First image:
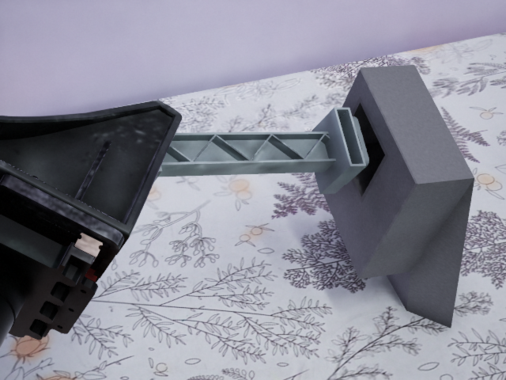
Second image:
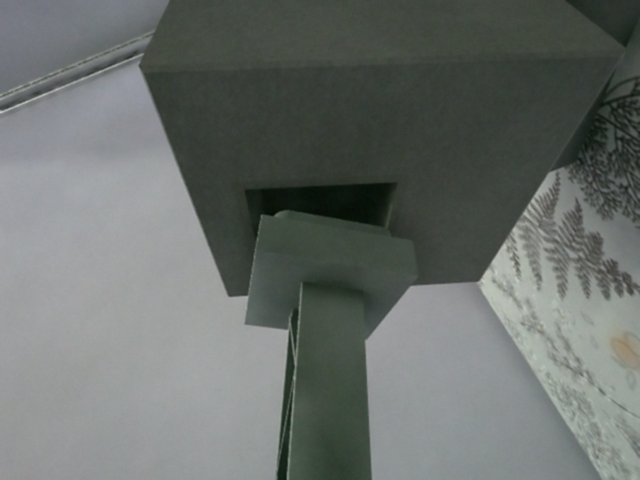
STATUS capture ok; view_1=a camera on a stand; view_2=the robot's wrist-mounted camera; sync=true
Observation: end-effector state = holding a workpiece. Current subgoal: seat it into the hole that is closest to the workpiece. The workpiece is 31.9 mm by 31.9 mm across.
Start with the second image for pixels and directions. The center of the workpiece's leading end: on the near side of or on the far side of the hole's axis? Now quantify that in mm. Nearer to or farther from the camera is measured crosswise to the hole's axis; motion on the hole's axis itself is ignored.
0.0 mm

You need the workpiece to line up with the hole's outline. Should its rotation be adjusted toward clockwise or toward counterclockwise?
It should be adjusted toward counterclockwise.

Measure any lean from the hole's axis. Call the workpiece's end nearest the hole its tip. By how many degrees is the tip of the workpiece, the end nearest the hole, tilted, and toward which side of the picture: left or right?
6° to the right

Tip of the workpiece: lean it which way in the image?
Left

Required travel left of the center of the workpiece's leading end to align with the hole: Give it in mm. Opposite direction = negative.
-0.1
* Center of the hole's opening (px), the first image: (360, 150)
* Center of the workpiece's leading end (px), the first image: (350, 150)
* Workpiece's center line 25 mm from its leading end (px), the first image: (307, 151)
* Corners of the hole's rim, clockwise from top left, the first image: (360, 102), (385, 154), (361, 197), (338, 145)
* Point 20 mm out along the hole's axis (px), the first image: (325, 153)
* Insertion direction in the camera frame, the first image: [0.92, -0.09, 0.38]
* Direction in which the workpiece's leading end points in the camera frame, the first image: [0.89, -0.03, 0.45]
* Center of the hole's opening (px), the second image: (321, 234)
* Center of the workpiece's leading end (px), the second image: (322, 253)
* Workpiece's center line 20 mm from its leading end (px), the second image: (320, 329)
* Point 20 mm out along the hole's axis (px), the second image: (328, 304)
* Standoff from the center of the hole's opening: 5.8 mm
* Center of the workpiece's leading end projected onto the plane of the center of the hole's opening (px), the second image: (320, 234)
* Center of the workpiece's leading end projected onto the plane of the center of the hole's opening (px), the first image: (360, 149)
